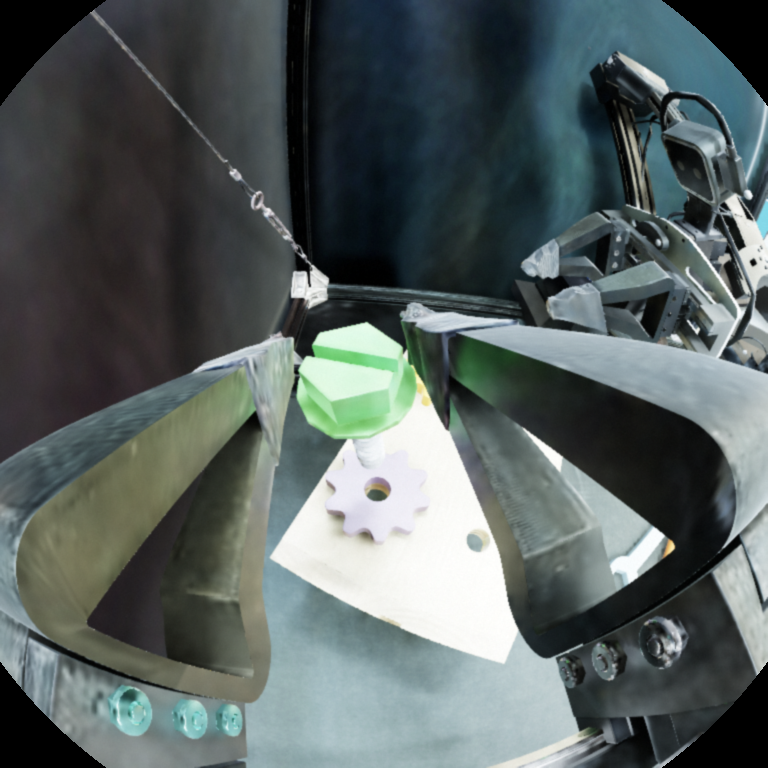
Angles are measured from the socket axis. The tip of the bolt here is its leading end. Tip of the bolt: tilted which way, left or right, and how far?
7° to the right
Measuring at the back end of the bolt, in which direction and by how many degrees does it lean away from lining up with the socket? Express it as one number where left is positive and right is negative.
+7°
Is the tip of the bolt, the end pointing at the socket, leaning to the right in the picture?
Yes
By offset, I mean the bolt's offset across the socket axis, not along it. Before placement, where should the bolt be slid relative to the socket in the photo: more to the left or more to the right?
It should be slid more to the right.
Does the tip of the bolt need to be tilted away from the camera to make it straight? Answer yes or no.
no
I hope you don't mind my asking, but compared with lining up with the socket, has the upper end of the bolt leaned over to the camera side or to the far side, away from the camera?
Camera side
